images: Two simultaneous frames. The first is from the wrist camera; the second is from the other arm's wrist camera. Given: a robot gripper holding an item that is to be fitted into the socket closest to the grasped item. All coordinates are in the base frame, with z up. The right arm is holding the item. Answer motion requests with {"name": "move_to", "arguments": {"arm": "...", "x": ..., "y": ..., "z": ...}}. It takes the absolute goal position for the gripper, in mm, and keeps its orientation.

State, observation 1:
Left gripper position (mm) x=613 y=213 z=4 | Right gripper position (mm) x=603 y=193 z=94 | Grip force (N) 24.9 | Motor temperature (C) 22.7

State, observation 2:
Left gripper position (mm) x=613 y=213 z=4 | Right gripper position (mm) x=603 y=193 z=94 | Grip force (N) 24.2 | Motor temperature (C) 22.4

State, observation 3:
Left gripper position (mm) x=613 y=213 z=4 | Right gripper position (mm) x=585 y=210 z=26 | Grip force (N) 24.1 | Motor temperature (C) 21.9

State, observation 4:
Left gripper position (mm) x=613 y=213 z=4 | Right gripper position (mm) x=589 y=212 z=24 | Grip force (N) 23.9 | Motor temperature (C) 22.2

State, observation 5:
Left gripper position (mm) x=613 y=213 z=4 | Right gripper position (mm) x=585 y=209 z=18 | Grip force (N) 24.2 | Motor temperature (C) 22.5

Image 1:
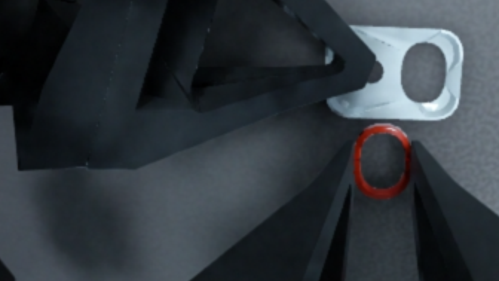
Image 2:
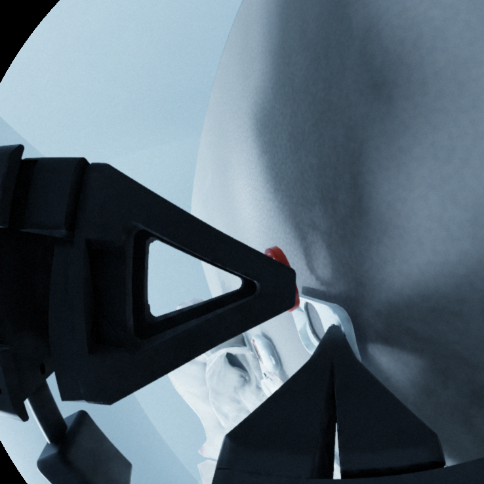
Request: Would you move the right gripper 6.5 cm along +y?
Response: {"name": "move_to", "arguments": {"arm": "right", "x": 585, "y": 274, "z": 18}}
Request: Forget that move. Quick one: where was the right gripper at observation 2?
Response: x=603 y=193 z=94
